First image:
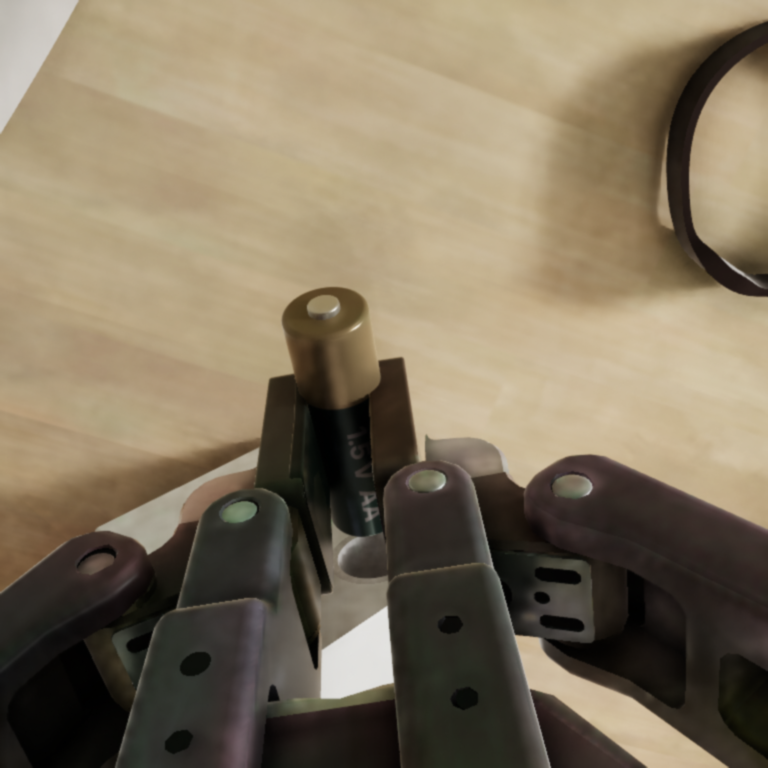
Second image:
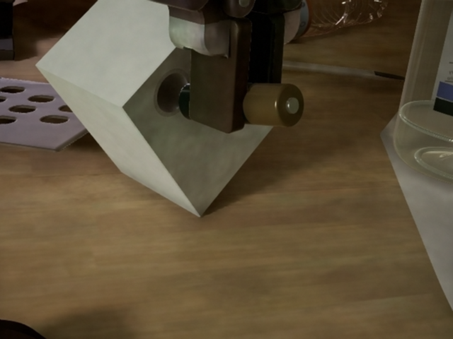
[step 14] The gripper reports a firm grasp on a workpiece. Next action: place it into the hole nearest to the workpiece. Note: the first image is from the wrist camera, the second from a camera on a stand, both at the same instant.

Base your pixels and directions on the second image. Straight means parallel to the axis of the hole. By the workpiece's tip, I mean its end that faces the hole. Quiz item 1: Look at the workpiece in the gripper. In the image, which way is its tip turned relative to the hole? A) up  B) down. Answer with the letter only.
B

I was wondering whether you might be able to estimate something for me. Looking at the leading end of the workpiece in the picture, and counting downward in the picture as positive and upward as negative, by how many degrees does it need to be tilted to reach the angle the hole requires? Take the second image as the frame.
-14°

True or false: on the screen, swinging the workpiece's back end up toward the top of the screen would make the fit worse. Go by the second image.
True

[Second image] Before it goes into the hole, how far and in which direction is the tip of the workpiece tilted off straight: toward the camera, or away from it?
9° away from the camera

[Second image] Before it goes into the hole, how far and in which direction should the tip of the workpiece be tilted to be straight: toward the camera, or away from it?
9° toward the camera
